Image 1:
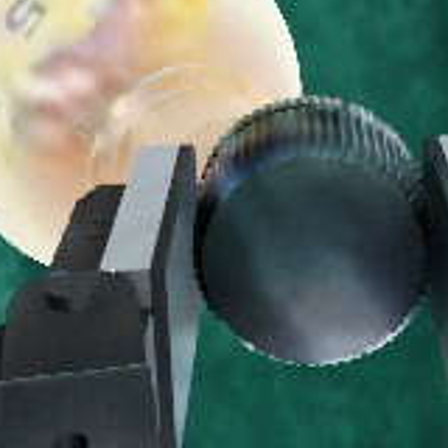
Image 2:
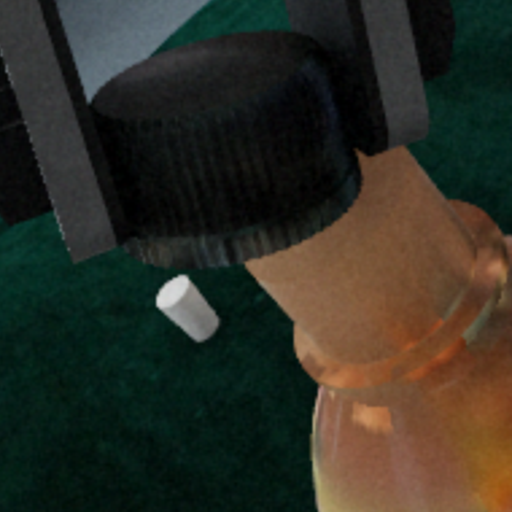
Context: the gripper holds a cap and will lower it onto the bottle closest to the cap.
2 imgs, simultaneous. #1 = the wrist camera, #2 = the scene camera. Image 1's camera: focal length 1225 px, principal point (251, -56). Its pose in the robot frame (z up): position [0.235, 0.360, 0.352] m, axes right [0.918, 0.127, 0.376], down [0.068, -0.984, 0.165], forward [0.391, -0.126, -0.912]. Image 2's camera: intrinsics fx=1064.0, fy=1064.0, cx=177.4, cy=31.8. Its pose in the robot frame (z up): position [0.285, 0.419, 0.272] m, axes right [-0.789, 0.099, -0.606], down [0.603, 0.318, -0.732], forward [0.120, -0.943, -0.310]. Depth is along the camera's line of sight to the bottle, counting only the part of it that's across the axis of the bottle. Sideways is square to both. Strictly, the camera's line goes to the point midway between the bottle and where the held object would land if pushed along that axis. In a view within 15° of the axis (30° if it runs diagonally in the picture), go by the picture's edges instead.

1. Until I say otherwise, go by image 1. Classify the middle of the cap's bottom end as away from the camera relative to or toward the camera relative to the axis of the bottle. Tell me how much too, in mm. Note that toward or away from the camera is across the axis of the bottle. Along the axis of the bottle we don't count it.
4 mm away

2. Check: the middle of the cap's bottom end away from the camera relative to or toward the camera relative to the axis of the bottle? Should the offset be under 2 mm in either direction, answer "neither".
Away

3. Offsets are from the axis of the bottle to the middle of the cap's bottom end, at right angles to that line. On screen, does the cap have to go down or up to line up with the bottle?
Down

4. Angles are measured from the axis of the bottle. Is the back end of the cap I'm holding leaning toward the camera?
Yes.
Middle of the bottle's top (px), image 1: (232, 204)
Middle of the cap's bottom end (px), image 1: (310, 202)
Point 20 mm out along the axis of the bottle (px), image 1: (291, 263)
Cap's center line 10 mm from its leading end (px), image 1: (312, 235)
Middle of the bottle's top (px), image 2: (322, 204)
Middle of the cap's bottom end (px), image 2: (238, 202)
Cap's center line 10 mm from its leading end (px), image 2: (218, 126)
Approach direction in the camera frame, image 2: [0.61, 0.73, 0.31]
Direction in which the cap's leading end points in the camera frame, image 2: [0.26, 0.93, 0.26]
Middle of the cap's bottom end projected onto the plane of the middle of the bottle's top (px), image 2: (281, 251)
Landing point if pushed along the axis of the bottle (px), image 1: (283, 180)

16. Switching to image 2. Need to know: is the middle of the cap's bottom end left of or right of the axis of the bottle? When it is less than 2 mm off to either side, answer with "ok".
Left

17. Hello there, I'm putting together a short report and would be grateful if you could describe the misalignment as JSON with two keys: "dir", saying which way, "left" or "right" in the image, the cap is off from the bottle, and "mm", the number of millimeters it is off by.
{"dir": "left", "mm": 8}
